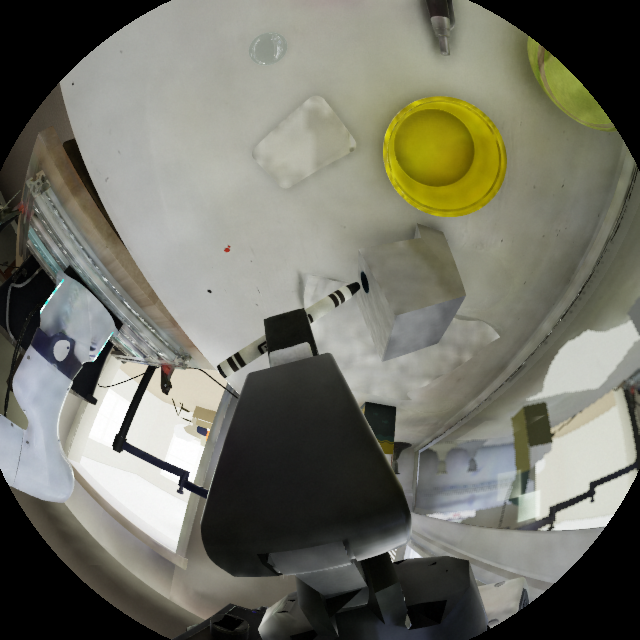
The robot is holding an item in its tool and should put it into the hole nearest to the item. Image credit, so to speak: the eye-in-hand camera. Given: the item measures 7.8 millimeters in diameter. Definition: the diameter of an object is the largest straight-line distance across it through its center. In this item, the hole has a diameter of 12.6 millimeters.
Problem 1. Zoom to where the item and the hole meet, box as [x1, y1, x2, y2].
[300, 240, 400, 340]
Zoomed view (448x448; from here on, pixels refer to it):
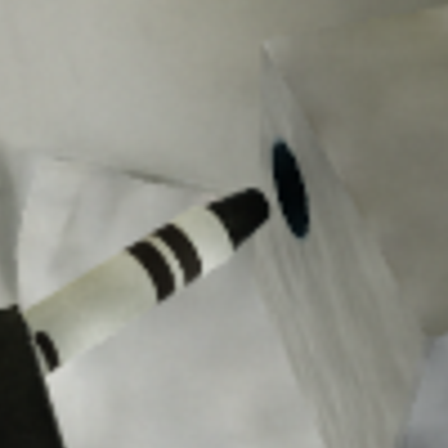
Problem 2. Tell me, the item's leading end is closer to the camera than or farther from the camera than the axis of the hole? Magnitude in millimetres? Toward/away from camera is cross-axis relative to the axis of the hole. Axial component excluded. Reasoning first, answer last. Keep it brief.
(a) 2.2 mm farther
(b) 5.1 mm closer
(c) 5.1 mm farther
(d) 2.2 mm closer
Leading end at [261, 201], hole at [289, 189]
Gap along the axis ≈ 2.5 mm
Pushed straight in, it lands at [280, 197]
Its miss has a component of 11.2 px farther from the camera
Scale that way ≈ 2.19 px/mm
Offset = 11.2 / 2.19 = 5.1 mm
=> c
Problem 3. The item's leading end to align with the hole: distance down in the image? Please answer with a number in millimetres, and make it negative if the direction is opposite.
-0.6
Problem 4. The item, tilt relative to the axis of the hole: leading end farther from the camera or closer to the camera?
Farther
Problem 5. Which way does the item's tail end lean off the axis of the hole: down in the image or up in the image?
Down
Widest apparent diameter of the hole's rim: 101 px
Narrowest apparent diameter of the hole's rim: 28 px
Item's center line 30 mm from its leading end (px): [73, 319]
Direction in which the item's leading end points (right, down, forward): [0.80, -0.52, 0.31]
